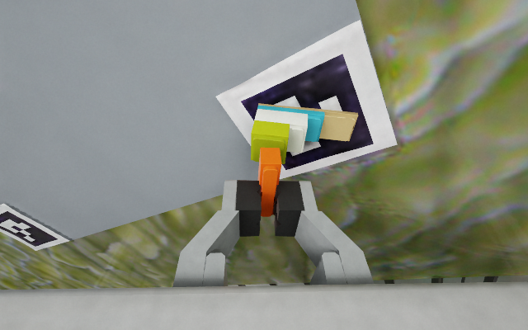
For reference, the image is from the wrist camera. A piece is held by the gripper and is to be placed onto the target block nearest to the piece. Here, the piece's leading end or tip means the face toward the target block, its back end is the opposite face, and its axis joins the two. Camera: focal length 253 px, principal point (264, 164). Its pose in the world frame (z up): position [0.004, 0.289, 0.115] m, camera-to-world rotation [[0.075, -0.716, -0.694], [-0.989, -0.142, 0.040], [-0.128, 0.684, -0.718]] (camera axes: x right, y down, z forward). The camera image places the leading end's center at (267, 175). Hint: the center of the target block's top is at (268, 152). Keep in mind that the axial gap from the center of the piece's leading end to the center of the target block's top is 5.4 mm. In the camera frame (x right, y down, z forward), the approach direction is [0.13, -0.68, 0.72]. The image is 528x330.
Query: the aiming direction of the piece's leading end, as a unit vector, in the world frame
[-0.02, 0.16, -0.99]

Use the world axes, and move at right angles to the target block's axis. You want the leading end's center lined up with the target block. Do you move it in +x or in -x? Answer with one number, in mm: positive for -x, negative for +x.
-8.9

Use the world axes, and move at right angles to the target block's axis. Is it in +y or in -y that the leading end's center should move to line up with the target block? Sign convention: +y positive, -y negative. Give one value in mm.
0.9

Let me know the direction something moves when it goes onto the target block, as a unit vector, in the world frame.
[0.00, 0.00, -1.00]

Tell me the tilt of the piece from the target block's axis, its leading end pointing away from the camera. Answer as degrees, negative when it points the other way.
2

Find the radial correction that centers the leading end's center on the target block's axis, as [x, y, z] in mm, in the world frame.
[8.9, 0.9, 0.0]

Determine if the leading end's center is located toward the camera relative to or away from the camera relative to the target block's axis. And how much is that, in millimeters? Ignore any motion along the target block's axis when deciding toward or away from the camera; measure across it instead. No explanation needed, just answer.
away, 8.9 mm

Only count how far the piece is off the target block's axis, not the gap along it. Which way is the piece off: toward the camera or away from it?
Away from the camera, 8.9 mm.

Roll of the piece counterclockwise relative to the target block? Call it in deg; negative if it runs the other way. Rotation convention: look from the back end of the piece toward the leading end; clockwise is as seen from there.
-1

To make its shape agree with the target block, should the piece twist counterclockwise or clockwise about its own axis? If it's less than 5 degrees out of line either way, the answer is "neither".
neither

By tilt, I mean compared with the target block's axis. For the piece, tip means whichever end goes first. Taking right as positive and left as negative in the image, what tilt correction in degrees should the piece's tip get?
9°
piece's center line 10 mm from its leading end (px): (268, 192)
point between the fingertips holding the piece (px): (266, 187)
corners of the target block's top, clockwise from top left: (252, 137), (285, 141), (282, 165), (252, 161)
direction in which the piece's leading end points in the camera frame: [-0.04, -0.68, 0.73]
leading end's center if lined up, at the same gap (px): (266, 160)
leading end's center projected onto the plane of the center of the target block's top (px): (268, 167)
